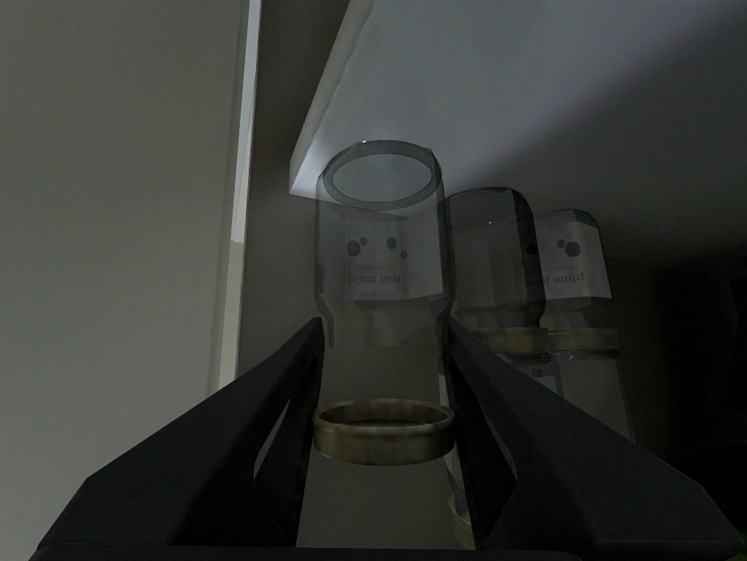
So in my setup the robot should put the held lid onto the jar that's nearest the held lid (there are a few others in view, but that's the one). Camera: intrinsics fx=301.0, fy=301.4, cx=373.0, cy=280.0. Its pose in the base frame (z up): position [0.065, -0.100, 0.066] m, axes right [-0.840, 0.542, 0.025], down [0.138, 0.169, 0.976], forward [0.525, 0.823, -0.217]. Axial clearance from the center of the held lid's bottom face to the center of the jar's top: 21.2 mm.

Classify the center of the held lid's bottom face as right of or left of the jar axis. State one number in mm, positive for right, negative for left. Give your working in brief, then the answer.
Leading end at (383, 409), jar at (388, 346)
Gap along the axis ≈ 21.2 mm
Pushed straight on, it lands at (381, 346)
Its miss has a component of 7.0 px left
Scale that way ≈ 2.83 px/mm
Offset = 7.0 / 2.83 = 2.5 mm
Final answer: -2.5
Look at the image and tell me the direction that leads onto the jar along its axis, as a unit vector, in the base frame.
[0.00, 0.00, -1.00]
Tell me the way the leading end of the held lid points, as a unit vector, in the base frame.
[-0.02, 0.01, -1.00]
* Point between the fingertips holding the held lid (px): (382, 328)
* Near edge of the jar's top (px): (389, 345)
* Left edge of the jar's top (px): (329, 347)
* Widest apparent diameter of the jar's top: 119 px
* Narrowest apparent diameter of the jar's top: 1 px
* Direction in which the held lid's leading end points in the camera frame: [0.00, -0.98, 0.21]
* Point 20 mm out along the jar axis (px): (390, 407)
